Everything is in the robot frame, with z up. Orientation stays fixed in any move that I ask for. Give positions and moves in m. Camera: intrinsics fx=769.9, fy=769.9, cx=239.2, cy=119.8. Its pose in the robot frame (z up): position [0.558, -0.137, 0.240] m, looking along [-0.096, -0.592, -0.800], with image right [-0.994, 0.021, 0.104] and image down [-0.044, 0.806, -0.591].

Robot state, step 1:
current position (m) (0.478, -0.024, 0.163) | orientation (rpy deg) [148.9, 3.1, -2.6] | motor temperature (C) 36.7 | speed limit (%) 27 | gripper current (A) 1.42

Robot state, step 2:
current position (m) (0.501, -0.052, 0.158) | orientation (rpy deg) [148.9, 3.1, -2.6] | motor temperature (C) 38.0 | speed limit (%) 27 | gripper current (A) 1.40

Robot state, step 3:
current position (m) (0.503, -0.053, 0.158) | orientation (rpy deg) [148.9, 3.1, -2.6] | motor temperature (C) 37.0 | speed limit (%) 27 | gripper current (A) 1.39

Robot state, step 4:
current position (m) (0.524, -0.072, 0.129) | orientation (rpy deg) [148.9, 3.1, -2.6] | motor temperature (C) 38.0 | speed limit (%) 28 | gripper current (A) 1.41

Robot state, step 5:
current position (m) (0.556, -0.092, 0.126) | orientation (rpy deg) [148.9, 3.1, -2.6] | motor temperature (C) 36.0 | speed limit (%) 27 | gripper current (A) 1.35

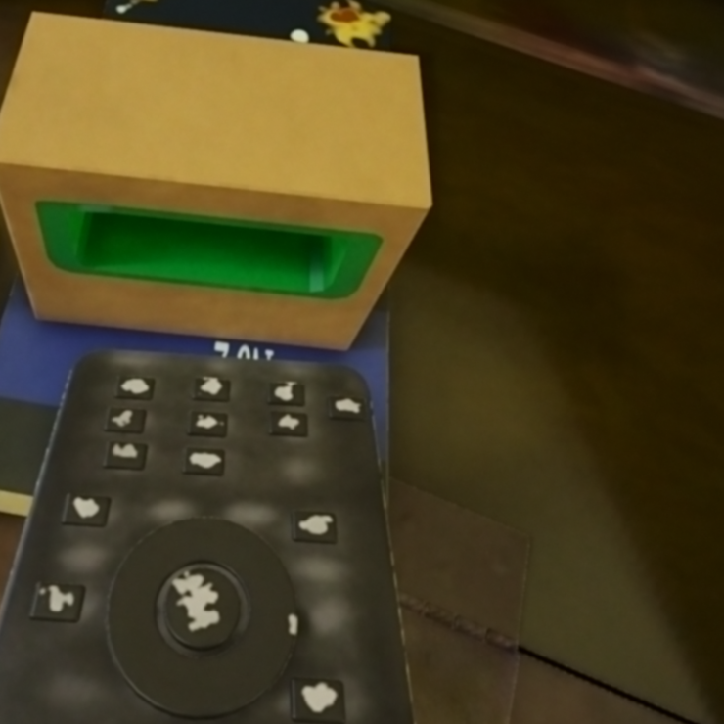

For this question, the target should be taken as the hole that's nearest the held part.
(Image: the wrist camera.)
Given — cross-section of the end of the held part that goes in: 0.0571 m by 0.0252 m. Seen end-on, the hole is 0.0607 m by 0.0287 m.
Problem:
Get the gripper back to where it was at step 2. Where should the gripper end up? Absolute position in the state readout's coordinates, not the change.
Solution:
(0.501, -0.052, 0.158)
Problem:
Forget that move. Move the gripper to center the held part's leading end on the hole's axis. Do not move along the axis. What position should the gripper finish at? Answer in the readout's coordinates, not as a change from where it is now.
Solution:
(0.562, -0.093, 0.126)
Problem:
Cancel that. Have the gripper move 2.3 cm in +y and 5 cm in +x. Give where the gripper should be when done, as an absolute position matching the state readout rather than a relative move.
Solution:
(0.606, -0.069, 0.126)
